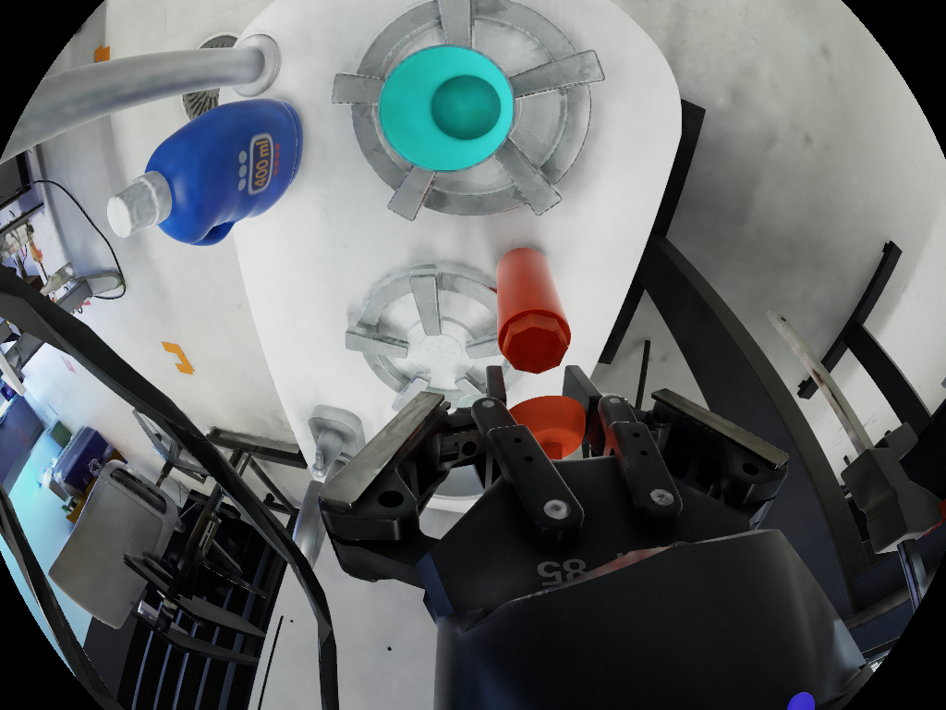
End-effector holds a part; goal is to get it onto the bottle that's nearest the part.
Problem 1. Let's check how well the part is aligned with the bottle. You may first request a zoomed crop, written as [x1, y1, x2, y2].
[420, 290, 650, 520]
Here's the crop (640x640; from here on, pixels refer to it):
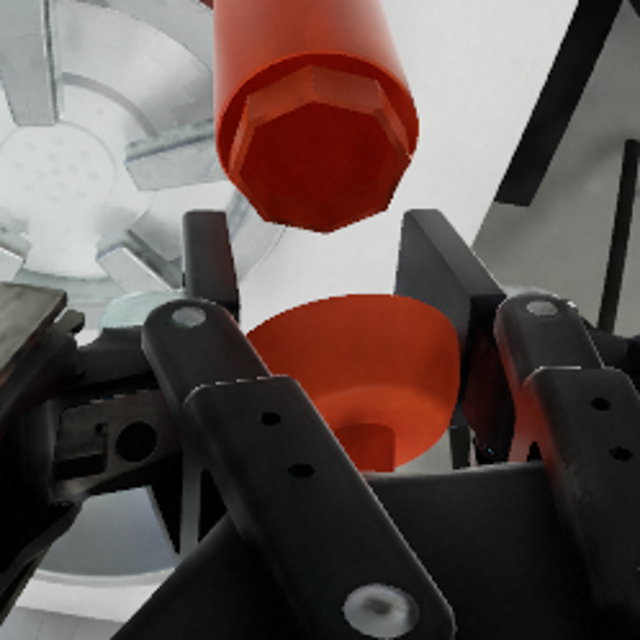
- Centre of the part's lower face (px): (340, 363)
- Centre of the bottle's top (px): (319, 168)
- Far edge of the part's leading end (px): (341, 420)
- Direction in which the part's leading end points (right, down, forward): [-0.02, -0.73, 0.68]
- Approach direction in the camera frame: [0.09, -0.65, 0.76]
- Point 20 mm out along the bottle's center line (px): (325, 255)
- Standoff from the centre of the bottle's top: 30.2 mm
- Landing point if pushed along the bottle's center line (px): (332, 224)
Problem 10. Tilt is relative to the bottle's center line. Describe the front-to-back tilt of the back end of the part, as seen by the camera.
Leaning away from the camera
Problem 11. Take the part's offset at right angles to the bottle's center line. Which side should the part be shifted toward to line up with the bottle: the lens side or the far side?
the lens side
